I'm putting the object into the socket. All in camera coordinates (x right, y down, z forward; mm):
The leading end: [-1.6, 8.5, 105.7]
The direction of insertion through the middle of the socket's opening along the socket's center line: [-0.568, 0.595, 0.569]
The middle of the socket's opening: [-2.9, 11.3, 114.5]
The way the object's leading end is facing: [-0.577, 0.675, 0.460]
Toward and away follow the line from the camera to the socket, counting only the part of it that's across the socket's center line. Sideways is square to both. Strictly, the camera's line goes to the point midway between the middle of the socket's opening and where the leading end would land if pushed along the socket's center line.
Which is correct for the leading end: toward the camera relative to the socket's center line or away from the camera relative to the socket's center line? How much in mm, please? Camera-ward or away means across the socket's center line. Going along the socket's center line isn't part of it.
6 mm toward

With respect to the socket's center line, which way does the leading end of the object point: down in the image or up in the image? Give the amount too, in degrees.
3° down

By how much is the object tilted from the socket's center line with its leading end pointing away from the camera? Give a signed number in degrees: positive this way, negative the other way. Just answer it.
-7
